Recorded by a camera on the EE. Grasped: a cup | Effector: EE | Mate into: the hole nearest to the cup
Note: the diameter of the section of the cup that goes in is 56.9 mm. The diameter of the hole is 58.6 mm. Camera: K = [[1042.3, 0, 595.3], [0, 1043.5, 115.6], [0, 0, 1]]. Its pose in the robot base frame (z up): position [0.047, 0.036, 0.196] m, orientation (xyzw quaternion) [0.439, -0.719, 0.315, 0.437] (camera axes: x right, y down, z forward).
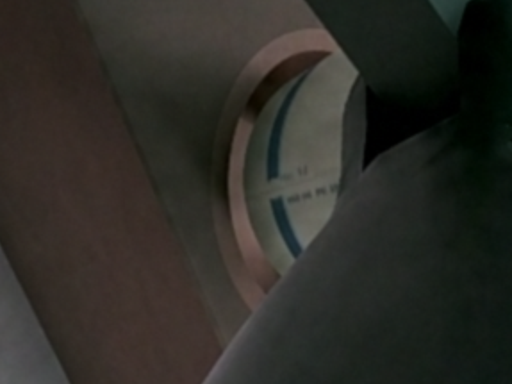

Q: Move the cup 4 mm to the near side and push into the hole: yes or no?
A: No. That move goes the wrong way. Tilt the cup's back end 7° toward the bottom of the picture and 19° to the far side, pivoting on its leading end. Shift the cup 4 mm to the far side. Then guide it straight in.
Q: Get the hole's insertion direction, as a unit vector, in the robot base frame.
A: [0.00, 0.00, -1.00]
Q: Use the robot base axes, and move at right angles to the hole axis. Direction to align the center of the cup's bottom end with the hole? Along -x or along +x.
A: -x
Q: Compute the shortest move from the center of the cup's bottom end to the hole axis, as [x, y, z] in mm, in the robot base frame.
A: [-1.4, -3.9, 0.0]
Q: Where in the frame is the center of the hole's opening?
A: (329, 184)
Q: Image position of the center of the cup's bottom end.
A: (358, 185)
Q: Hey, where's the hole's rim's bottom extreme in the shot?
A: (334, 321)
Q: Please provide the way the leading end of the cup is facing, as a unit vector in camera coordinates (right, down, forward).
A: [-0.71, 0.19, 0.68]
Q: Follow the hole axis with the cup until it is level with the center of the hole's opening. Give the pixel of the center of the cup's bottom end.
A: (316, 187)
